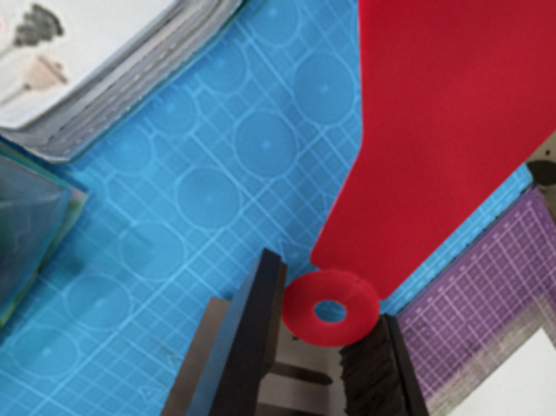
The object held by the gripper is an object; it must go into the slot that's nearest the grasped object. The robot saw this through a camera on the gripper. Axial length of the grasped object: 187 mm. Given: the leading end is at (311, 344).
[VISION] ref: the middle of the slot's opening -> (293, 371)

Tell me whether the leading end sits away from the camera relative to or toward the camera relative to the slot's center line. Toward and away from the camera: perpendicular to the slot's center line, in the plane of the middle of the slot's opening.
toward

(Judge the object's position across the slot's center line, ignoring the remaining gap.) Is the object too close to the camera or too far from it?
Too close

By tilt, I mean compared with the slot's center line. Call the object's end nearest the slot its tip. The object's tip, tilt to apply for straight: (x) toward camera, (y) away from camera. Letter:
y

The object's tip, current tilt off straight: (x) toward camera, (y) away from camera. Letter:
x

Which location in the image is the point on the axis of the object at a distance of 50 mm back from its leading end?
(371, 244)

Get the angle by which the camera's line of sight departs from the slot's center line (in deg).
40°

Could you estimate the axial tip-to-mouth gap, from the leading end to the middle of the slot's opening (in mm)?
23.3 mm

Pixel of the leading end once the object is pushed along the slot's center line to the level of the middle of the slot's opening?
(292, 376)

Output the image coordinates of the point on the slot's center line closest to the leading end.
(311, 339)
